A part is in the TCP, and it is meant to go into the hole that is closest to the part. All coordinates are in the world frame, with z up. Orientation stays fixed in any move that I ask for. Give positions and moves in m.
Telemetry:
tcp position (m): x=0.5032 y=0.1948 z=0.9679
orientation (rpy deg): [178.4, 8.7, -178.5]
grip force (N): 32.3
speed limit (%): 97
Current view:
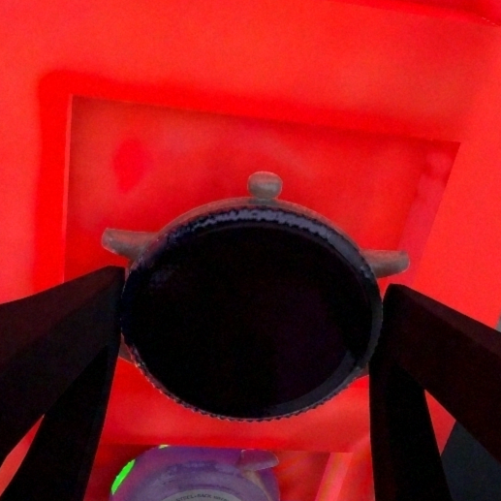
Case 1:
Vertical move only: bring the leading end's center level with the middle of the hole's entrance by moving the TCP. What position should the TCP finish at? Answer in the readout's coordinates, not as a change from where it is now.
x=0.5032 y=0.1948 z=0.9560
